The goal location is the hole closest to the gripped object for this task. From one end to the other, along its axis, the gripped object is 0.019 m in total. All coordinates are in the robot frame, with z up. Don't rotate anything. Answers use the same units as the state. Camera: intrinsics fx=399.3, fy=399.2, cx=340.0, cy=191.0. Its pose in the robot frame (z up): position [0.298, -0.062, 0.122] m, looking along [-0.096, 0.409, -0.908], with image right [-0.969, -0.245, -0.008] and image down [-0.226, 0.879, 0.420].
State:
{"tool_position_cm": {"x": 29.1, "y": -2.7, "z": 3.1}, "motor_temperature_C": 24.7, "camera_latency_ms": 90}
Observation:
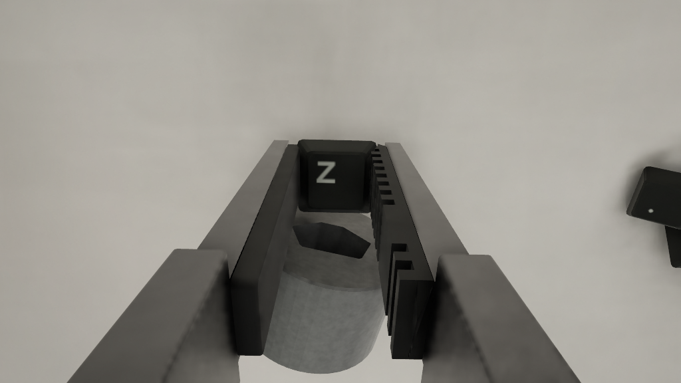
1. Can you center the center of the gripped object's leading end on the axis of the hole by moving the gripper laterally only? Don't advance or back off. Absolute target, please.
{"x": 29.1, "y": -2.7, "z": 3.7}
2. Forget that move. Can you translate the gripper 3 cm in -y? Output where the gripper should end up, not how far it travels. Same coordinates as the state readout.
{"x": 29.1, "y": -5.7, "z": 3.1}
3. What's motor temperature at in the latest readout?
24.7 C
